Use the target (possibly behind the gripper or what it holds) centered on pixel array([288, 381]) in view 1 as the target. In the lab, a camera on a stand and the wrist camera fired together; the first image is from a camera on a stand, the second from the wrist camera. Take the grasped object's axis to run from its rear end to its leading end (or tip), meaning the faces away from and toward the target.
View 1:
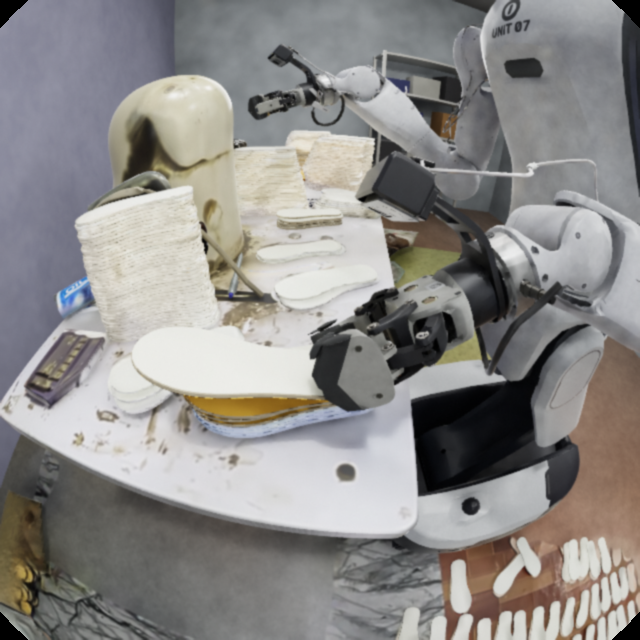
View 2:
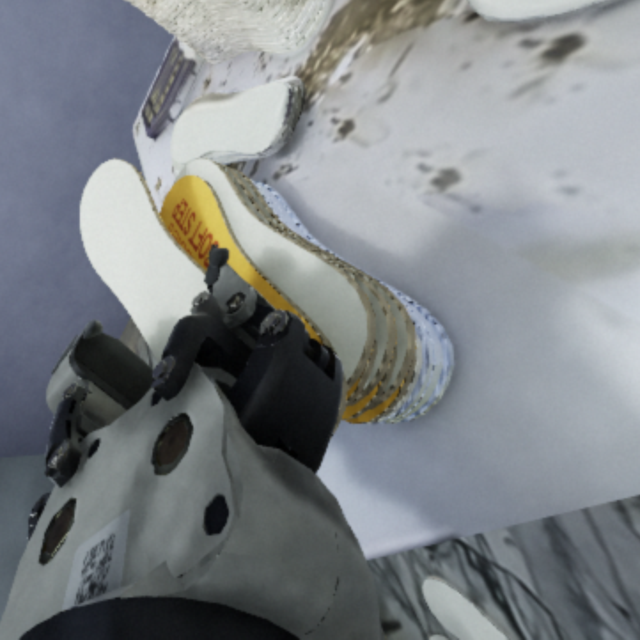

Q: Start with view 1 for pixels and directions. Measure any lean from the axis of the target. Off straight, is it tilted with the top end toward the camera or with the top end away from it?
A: Top away
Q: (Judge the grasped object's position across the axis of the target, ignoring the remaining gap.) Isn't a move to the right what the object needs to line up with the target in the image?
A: Yes
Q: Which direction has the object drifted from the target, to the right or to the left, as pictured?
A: It has drifted to the left.
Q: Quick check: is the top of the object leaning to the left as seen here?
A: No.
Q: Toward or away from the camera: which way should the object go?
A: Away from the camera
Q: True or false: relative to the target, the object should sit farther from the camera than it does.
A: True
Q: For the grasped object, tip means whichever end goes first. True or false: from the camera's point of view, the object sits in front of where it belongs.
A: True
